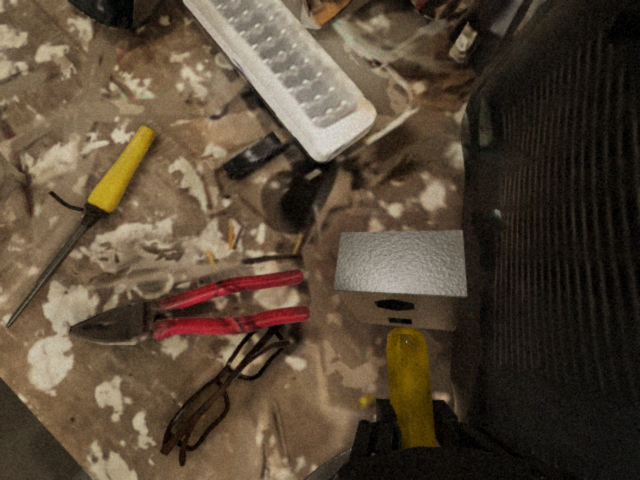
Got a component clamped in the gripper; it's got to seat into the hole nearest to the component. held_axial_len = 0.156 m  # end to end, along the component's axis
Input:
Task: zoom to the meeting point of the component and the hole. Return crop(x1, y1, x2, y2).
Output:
crop(310, 250, 540, 480)
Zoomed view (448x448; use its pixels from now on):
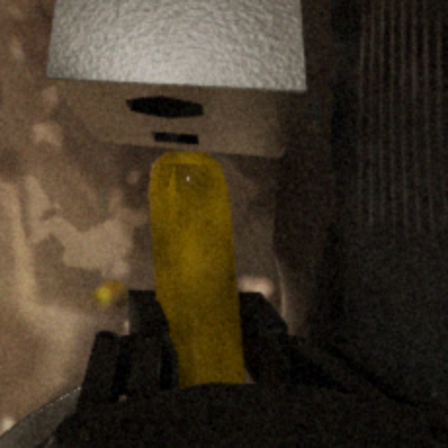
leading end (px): [186, 151]
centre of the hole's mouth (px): [164, 107]
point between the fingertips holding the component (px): [194, 321]
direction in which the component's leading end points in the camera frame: [0.02, -0.95, 0.30]
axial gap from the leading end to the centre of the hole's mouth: 13.7 mm
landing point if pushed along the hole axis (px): [187, 109]
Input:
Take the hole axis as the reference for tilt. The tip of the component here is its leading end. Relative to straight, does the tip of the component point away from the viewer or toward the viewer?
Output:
toward
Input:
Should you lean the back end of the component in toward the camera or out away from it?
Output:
toward
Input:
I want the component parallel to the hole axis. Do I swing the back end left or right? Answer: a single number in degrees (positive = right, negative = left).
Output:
-5
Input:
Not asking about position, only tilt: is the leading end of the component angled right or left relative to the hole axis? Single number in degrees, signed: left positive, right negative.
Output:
+5
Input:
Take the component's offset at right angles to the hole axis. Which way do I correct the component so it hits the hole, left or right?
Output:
left
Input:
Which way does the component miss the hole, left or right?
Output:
right
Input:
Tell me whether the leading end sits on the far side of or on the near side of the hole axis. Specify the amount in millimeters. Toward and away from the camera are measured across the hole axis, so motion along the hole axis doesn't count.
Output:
Can't tell exactly from this view: somewhere between 6.0 mm to the near side and 5.0 mm to the far side. A closer look or another angle would help.
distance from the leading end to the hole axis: 7.4 mm
